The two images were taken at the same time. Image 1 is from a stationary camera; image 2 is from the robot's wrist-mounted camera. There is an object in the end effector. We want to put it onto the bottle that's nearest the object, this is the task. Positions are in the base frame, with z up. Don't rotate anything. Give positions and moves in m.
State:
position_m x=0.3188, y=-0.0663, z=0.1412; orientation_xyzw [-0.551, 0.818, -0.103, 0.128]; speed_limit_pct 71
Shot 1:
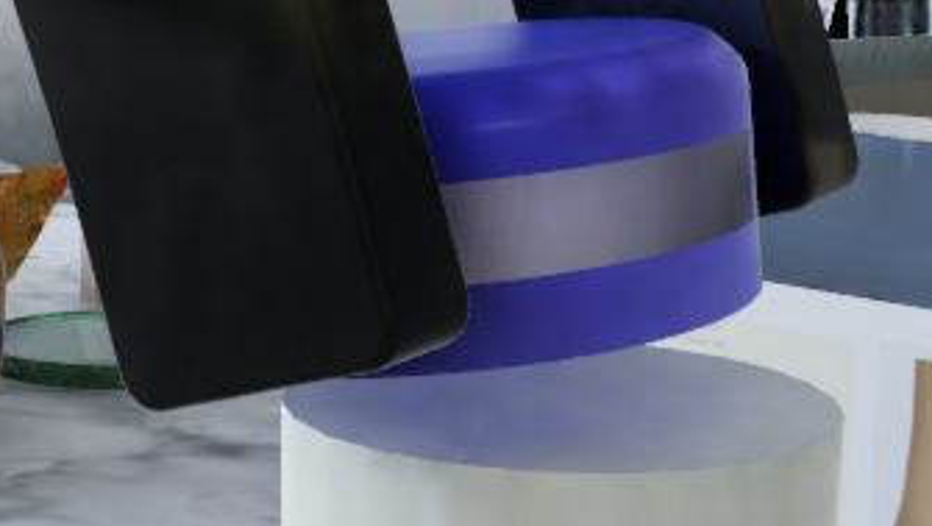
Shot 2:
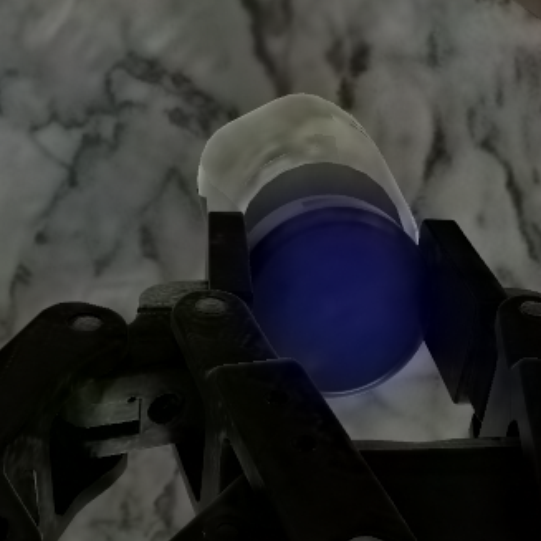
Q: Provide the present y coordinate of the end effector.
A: -0.0663

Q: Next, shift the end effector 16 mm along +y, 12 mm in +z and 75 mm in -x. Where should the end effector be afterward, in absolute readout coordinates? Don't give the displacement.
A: x=0.2438, y=-0.0503, z=0.1532
